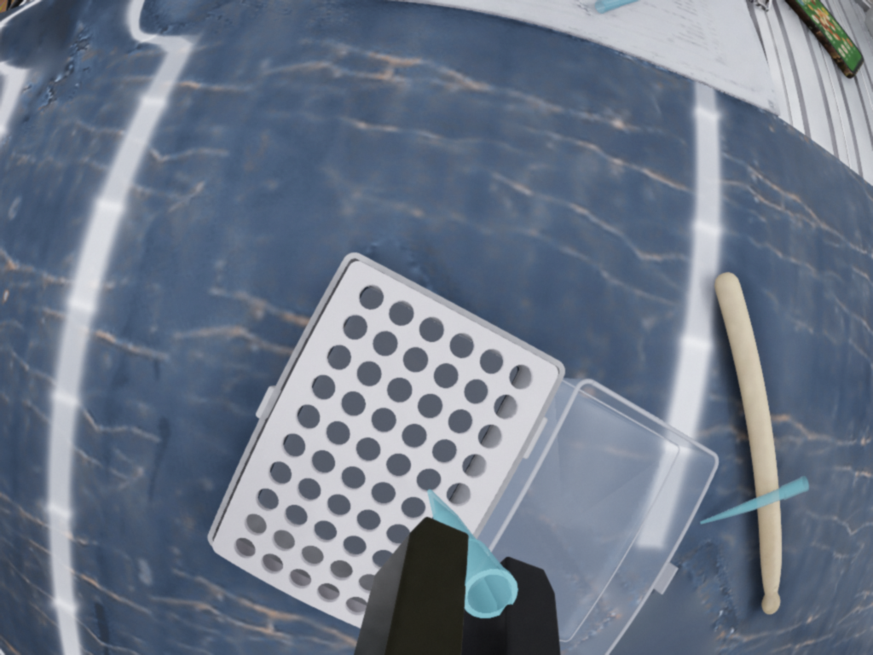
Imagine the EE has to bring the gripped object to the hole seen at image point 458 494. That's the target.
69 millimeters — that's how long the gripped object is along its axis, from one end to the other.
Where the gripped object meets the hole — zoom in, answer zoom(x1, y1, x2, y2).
zoom(360, 430, 490, 560)
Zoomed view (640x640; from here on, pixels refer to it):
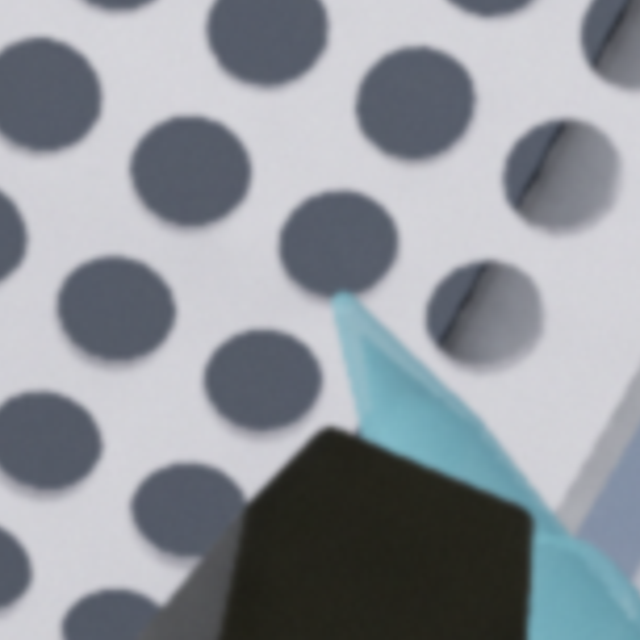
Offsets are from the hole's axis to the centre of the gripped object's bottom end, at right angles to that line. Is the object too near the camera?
Yes
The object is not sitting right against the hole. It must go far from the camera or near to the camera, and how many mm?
Far from the camera, by 4.2 mm.
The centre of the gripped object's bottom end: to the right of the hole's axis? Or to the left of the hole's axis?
Left
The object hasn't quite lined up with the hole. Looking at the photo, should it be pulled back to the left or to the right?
It should be pulled back to the right.
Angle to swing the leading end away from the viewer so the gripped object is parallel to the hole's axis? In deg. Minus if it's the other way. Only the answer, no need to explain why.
-1
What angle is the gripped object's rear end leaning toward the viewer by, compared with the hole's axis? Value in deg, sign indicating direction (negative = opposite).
1
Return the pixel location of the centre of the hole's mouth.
(485, 318)
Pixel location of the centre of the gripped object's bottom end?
(343, 303)
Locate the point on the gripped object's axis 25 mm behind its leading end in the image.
(411, 419)
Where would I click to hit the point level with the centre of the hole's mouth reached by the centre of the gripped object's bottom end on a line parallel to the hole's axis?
(342, 296)
